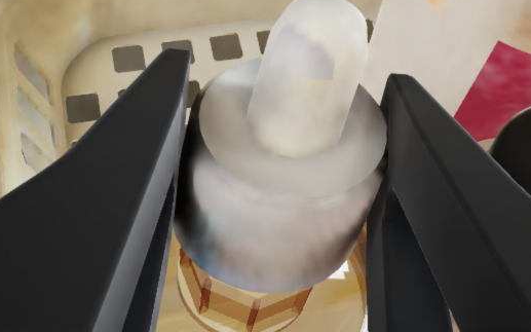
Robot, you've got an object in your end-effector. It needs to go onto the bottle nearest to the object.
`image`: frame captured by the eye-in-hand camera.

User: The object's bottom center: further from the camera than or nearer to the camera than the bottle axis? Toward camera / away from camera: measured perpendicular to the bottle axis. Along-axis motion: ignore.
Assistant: Further
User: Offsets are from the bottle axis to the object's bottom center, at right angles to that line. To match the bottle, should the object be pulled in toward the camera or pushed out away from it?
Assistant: Pulled in
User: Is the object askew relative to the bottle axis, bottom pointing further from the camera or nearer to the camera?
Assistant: Nearer
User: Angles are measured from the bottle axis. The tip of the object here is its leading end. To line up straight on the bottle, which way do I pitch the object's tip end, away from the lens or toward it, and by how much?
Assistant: Away from the lens, 15°
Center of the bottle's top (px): (257, 234)
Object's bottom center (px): (267, 209)
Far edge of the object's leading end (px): (285, 140)
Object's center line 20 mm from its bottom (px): (289, 103)
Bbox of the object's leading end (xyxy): [170, 137, 360, 293]
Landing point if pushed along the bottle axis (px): (263, 225)
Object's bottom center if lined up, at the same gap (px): (260, 219)
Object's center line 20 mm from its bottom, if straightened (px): (285, 141)
